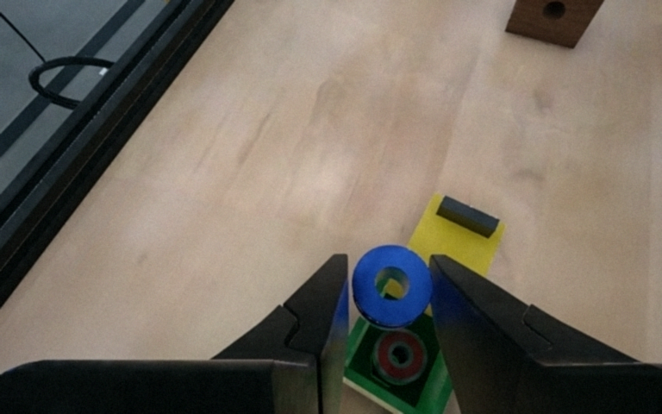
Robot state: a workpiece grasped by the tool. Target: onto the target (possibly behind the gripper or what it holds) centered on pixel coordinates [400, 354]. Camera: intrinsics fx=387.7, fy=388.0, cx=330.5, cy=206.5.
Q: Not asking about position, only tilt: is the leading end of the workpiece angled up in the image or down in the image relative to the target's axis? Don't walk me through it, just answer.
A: Up
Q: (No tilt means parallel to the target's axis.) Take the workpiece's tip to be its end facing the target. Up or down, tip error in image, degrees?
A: Up 5°
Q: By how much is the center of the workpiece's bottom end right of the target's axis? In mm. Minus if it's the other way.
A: -7.4
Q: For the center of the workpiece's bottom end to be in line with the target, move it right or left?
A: Right
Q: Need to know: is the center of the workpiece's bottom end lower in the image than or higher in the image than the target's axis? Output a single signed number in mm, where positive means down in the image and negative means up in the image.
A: -11.8
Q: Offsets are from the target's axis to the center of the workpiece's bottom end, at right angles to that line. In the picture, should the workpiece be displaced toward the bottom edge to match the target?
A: Yes
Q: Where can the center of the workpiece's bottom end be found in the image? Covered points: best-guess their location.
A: (388, 293)
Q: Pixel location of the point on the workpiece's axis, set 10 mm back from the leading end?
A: (390, 286)
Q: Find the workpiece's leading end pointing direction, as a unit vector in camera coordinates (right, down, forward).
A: [0.06, 0.38, 0.92]
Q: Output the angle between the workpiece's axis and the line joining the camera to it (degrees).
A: 11
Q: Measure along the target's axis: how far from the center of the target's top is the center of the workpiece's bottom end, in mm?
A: Can't tell exactly from nearly end-on: roughly 27 to 43 mm. A side view would settle it.
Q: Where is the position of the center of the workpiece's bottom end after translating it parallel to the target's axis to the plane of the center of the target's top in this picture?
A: (377, 320)
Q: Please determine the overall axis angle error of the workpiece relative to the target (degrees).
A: 5
